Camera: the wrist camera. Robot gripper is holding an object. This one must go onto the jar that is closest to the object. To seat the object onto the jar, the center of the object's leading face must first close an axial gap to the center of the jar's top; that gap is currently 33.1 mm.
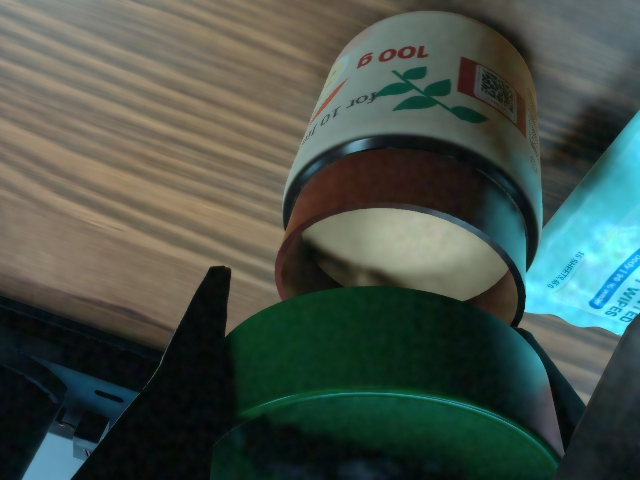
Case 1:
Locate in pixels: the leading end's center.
(373, 407)
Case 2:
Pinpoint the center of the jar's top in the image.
(395, 295)
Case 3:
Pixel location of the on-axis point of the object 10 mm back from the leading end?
(373, 452)
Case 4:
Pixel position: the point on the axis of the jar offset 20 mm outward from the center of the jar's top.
(382, 366)
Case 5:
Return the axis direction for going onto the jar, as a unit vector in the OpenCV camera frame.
[0.21, -0.70, 0.68]
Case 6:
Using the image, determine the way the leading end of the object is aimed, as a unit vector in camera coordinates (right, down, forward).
[0.06, -0.65, 0.76]
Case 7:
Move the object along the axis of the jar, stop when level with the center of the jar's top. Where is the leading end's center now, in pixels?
(395, 282)
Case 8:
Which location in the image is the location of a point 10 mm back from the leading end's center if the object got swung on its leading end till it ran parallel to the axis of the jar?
(364, 454)
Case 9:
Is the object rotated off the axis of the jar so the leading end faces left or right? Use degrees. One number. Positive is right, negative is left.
-8
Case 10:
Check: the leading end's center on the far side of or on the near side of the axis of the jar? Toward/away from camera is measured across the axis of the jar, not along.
Near side
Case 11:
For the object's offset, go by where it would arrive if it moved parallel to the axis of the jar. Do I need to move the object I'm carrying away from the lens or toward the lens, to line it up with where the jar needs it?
I need to move it away from the lens.
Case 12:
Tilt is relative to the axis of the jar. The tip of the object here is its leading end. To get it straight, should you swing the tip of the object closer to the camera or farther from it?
closer
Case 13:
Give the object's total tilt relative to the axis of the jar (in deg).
10
